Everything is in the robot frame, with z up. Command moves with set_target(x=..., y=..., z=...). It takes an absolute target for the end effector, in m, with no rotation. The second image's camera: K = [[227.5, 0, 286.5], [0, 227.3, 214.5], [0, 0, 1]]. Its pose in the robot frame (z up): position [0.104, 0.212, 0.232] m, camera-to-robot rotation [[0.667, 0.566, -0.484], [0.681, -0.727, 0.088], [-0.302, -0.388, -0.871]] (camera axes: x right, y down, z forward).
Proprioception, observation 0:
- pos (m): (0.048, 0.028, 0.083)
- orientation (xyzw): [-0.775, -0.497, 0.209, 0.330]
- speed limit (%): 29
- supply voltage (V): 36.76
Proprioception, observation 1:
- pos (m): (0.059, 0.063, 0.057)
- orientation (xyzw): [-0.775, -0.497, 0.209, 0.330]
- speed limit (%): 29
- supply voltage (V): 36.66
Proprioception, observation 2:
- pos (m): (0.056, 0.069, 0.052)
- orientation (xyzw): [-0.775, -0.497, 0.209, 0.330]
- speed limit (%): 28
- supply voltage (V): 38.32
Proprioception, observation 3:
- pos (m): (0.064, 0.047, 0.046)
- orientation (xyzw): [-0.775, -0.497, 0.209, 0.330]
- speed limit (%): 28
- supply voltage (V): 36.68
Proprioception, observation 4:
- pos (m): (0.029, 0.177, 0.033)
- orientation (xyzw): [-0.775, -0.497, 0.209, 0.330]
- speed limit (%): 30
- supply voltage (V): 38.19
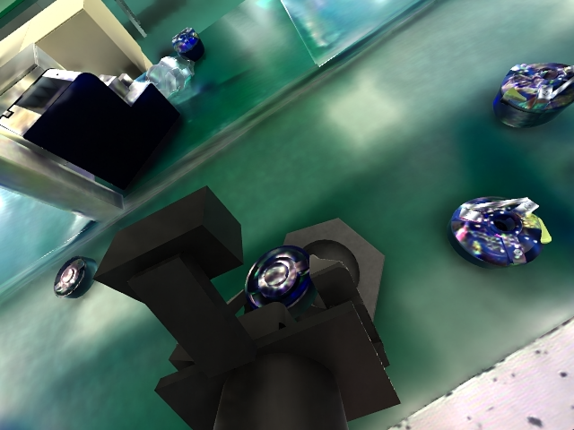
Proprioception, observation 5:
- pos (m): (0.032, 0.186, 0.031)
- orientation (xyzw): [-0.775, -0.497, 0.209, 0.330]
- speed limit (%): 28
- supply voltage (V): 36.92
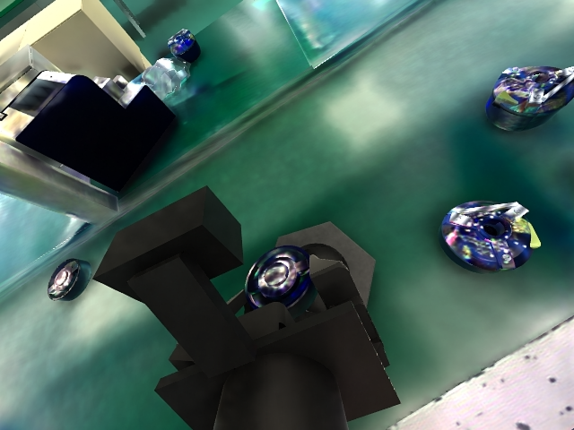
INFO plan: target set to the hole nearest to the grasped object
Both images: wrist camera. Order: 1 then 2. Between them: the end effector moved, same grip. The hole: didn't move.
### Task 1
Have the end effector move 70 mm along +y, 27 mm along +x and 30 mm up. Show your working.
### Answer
Now at (0.032, 0.186, 0.031)
Move by (0.027, 0.070, 0.030)
x: 0.032 + 0.027 = 0.059
y: 0.186 + 0.070 = 0.256
z: 0.031 + 0.030 = 0.061
Final answer: set_target(x=0.059, y=0.256, z=0.061)
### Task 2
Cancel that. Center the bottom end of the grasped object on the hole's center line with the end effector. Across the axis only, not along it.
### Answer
set_target(x=0.039, y=0.210, z=0.031)
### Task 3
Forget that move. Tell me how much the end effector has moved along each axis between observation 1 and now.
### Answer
(-0.027, 0.123, -0.026)
